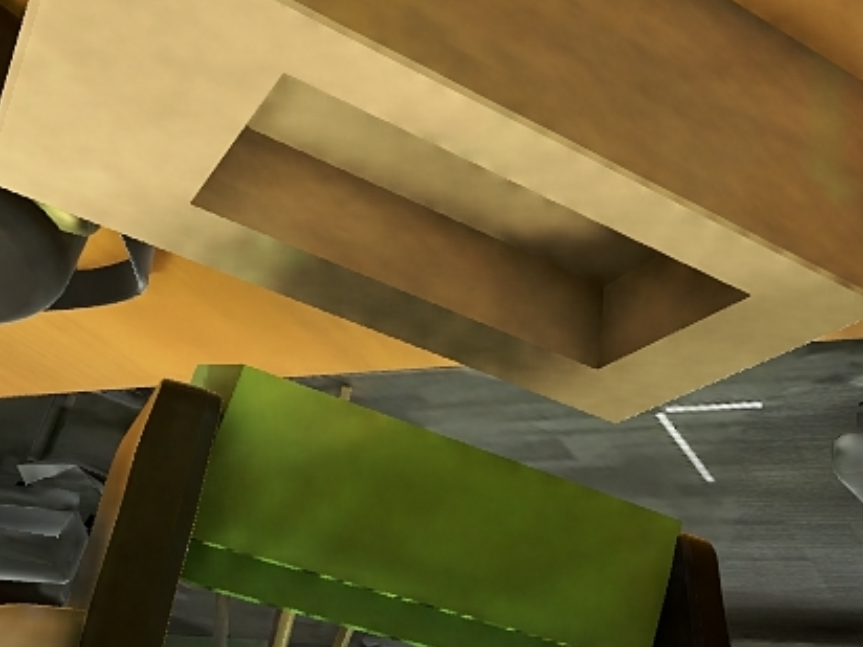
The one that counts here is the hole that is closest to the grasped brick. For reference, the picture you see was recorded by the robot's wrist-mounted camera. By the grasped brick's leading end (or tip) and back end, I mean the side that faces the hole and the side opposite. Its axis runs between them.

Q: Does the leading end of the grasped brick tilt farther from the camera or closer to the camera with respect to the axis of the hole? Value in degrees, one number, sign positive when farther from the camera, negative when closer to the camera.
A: -17

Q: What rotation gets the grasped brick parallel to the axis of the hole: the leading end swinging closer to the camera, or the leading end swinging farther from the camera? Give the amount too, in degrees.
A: 17° farther

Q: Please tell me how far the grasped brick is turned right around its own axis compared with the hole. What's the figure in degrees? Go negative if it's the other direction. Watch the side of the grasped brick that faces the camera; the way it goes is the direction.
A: -1

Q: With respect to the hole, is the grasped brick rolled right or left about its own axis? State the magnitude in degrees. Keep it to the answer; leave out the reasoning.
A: 1° left

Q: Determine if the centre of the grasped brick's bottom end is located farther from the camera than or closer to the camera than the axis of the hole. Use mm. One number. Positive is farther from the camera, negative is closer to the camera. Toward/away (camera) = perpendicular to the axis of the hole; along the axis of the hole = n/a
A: 25

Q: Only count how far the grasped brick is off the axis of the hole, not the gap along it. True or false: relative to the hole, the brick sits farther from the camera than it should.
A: True
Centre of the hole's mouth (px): [470, 249]
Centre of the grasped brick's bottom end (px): [435, 440]
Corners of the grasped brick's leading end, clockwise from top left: [197, 364], [241, 363], [683, 519], [568, 493]
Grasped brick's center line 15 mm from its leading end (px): [400, 549]
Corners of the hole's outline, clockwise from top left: [280, 71], [751, 295], [599, 370], [189, 204]
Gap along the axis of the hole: 16 mm
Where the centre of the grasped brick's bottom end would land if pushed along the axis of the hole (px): [453, 336]
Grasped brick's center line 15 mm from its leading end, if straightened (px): [415, 550]
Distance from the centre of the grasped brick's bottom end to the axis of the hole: 25 mm
